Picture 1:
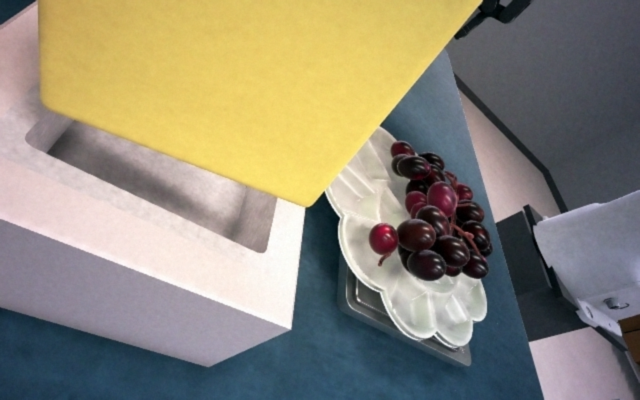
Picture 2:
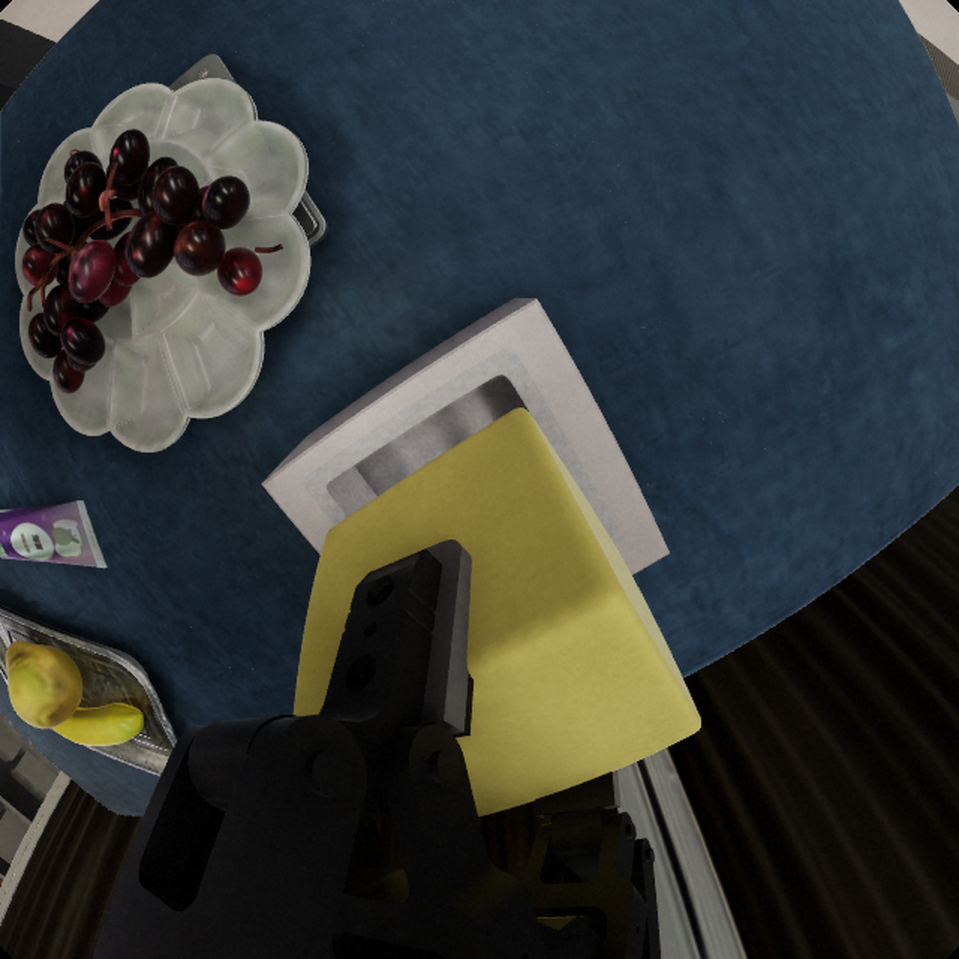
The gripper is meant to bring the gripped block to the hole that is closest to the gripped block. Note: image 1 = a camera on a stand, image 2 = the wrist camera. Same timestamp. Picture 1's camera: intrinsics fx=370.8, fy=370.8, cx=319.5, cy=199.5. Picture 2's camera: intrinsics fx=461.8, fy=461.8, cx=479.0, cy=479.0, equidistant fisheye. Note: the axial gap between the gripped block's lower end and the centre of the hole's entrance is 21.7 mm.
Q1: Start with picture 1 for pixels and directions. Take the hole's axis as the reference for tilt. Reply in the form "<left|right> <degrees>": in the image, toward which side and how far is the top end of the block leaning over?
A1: left 10
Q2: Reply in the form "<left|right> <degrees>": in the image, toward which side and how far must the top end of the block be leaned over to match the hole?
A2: right 10
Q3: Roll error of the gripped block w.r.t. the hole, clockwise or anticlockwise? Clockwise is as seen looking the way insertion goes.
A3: anticlockwise
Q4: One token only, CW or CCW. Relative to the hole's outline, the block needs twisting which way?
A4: CW
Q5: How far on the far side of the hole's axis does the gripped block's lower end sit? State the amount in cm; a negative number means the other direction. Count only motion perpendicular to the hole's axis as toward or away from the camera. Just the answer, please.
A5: -0.3
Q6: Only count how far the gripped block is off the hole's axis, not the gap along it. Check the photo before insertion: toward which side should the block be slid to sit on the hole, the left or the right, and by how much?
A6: The right, 2 mm
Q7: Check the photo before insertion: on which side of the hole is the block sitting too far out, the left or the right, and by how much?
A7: The left, 2 mm
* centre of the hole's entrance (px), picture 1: (197, 130)
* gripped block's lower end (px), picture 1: (218, 93)
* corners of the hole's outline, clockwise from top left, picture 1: (135, 17), (291, 124), (266, 257), (19, 141)
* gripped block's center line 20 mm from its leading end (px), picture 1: (241, 41)
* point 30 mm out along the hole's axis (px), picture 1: (238, 74)
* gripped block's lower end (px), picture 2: (482, 546)
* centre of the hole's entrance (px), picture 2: (468, 515)
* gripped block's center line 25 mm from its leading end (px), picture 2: (493, 604)
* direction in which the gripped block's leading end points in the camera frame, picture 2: [-0.11, -0.52, 0.84]
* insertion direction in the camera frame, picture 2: [-0.04, -0.38, 0.92]
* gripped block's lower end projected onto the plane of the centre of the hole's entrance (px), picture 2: (479, 515)
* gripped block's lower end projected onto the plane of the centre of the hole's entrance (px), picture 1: (189, 133)
